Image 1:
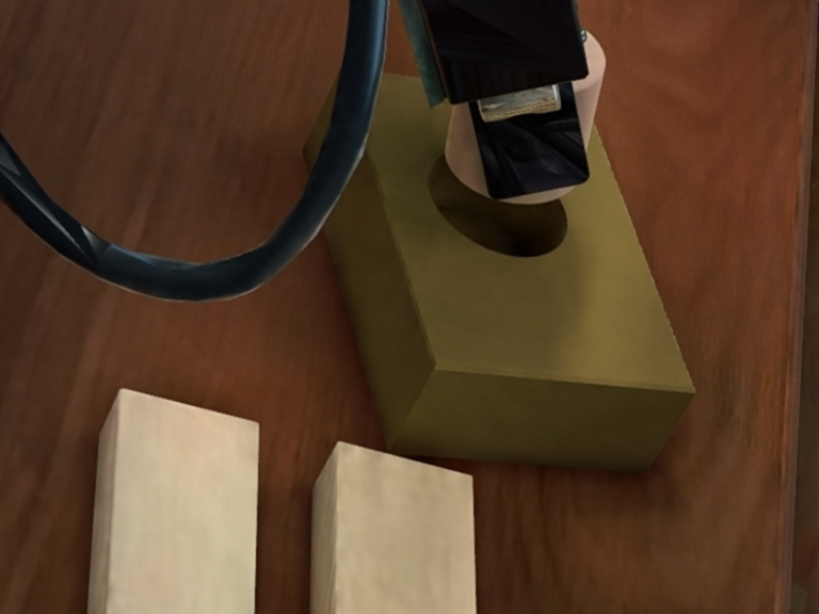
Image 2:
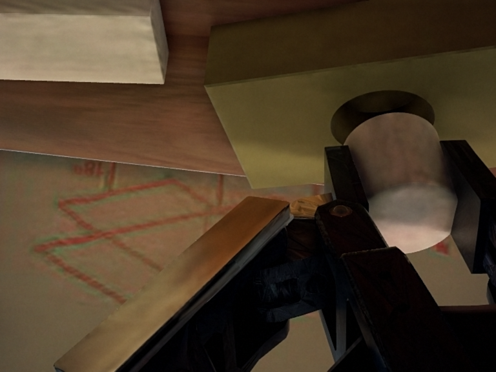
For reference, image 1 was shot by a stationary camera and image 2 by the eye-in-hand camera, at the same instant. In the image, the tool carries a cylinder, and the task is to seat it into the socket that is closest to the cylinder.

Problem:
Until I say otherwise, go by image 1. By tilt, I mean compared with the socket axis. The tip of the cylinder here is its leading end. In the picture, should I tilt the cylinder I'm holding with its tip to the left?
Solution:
Yes
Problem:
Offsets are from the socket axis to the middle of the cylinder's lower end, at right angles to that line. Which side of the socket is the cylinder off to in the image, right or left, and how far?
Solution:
Left, 1 mm
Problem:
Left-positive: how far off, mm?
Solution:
1 mm
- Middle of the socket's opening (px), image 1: (498, 202)
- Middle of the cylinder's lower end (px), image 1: (512, 161)
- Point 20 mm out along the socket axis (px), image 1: (534, 134)
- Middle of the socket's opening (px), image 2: (381, 123)
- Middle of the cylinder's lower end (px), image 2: (389, 149)
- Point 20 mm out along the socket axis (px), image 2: (386, 177)
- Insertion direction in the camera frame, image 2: [0.05, -0.85, 0.53]
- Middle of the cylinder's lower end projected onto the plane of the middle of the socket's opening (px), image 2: (386, 122)
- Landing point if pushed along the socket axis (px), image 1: (494, 196)
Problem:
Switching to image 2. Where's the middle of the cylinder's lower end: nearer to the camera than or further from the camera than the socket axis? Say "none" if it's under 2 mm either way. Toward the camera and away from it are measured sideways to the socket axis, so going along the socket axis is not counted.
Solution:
none
